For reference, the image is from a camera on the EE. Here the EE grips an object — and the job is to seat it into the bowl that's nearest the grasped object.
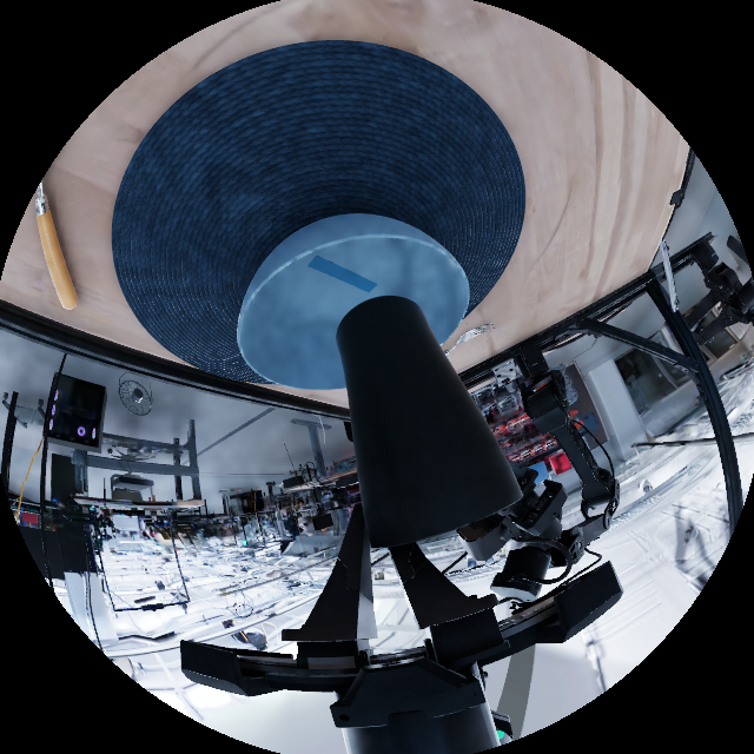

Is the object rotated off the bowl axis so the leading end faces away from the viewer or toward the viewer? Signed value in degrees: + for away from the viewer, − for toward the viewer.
7.2
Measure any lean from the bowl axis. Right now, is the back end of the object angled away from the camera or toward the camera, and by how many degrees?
Toward the camera, 7.2 degrees
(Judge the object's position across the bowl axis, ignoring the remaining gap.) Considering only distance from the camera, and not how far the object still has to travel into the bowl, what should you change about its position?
Move it farther from the camera
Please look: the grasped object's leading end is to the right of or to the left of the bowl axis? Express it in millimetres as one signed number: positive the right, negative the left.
15.1
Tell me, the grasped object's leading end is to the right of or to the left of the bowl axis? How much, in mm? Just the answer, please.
Right, 15.1 mm
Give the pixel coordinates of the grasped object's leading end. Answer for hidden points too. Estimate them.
[380, 328]
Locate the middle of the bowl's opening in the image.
[360, 336]
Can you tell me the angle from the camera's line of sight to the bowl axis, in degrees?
56.3 degrees
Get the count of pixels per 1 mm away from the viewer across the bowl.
0.8
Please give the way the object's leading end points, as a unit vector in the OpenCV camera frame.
[-0.25, -0.81, 0.52]
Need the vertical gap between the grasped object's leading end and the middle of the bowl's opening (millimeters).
4.6 mm
